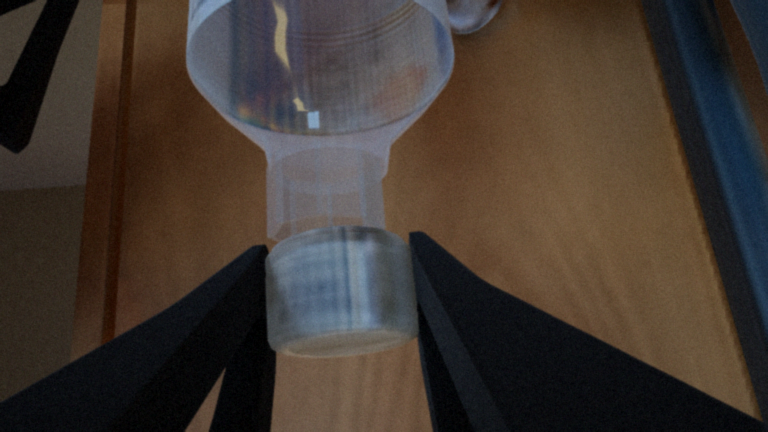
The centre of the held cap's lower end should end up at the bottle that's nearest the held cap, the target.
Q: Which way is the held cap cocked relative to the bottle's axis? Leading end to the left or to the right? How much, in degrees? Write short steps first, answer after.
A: Leading end at [338, 249]
10 mm back along its center line: [342, 297]
If it were straight, that would be at [341, 298]
The difference has a component of 0.6 px to the right
At about 5.11 px/mm, that's 0.6 / 5.11 = 0.1 mm
Its tail end leans asin(0.1 / 10) = 1° that way, so its leading end points to the left
So: 1 deg left

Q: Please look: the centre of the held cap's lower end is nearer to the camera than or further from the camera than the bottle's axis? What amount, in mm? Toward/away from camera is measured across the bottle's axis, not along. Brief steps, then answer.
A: Leading end at [338, 249], bottle at [326, 232]
Gap along the axis ≈ 3.6 mm
Pushed straight on, it lands at [338, 232]
Its miss has a component of 0.1 px further from the camera
Scale that way ≈ 1.49 px/mm
Offset = 0.1 / 1.49 = 0.1 mm
So: 0.1 mm further

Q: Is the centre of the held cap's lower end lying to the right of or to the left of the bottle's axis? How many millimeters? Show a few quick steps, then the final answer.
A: Leading end at [338, 249], bottle at [326, 232]
Gap along the axis ≈ 3.6 mm
Pushed straight on, it lands at [338, 232]
Its miss has a component of 11.7 px to the right
Scale that way ≈ 4.91 px/mm
Offset = 11.7 / 4.91 = 2.4 mm
So: 2.4 mm right

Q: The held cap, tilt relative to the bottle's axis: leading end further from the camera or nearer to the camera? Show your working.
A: If it were straight, the held cap would be seen about 74° from end-on
It's seen about 70° from end-on
Its tail end leans 74 - 70 = 4° nearer to the camera, so its leading end points further from the camera
So: further
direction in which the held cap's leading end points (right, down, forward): [-0.09, -0.92, 0.39]
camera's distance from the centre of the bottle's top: 11.5 cm
